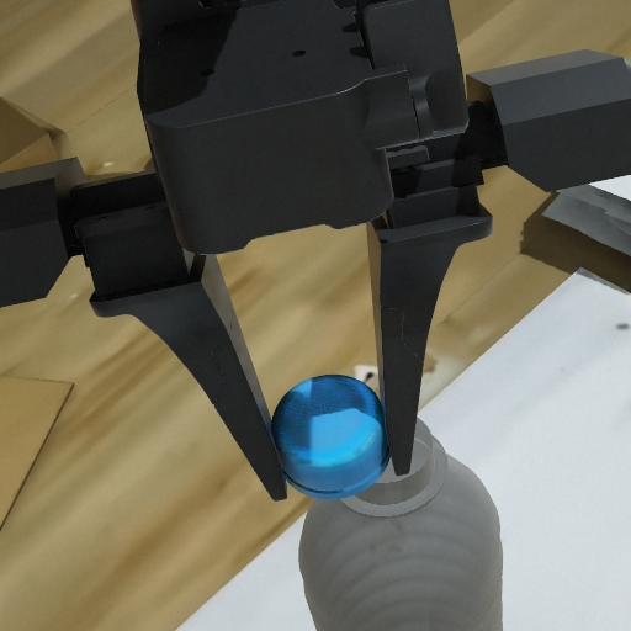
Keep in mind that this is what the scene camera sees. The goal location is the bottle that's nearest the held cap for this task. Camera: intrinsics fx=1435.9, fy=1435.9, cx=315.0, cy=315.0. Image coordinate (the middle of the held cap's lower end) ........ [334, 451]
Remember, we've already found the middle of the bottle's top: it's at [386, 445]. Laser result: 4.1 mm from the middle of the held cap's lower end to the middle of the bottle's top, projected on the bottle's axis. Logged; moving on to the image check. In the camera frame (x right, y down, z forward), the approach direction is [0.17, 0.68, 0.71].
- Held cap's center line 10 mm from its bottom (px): [329, 430]
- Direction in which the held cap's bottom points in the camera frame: [0.17, 0.64, 0.75]
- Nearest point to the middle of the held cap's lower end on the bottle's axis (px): [384, 436]
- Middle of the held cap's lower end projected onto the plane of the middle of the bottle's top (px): [337, 460]

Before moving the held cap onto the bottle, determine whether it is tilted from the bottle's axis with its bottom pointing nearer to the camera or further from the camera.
Further

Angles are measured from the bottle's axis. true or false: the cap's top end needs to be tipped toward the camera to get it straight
false

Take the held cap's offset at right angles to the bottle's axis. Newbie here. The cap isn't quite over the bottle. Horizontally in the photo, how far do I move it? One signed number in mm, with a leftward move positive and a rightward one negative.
-14.5 mm

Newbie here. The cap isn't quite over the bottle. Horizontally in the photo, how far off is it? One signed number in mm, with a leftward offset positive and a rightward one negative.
+14.5 mm

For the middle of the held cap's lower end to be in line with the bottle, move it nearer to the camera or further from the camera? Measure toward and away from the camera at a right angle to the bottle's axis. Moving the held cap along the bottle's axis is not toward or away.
Further
